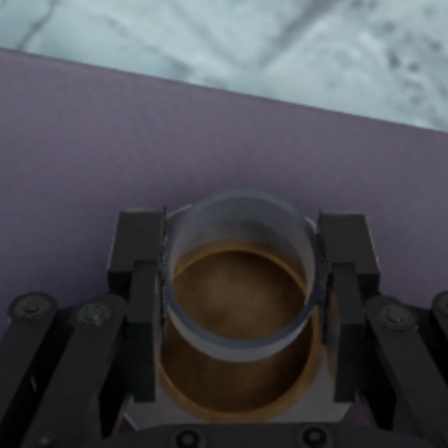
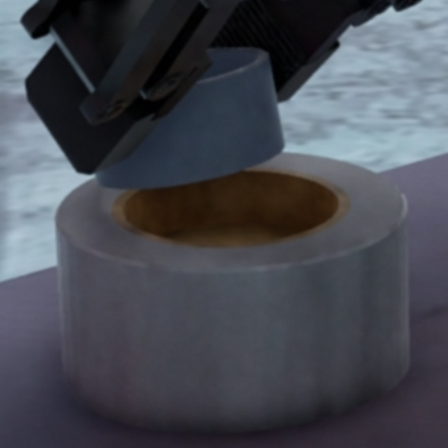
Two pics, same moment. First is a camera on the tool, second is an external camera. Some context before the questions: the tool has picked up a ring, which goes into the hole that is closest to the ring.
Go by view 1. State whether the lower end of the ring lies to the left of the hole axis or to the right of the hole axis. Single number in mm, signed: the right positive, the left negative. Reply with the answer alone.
0.5
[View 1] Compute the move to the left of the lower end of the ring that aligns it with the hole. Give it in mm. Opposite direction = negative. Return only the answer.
0.5
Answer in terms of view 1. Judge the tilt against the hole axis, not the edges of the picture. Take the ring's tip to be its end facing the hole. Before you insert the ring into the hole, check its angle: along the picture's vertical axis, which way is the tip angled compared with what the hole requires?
Down
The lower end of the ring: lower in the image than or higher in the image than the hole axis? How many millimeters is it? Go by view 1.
higher, 8.7 mm
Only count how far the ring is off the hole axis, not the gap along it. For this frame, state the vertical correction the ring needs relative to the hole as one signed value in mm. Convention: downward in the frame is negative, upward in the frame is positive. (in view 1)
-8.7 mm
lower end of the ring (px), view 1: (239, 284)
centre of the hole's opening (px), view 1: (236, 330)
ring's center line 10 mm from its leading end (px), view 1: (241, 271)
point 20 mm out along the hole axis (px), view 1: (241, 330)
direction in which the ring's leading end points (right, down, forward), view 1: [-0.05, 0.40, 0.91]
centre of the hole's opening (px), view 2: (230, 205)
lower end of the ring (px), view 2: (190, 162)
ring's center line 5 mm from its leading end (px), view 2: (184, 130)
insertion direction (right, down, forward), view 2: [0.03, 0.94, 0.34]
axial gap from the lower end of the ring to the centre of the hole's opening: 5.1 mm
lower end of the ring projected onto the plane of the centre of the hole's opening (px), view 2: (191, 193)
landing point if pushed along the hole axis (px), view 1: (238, 285)
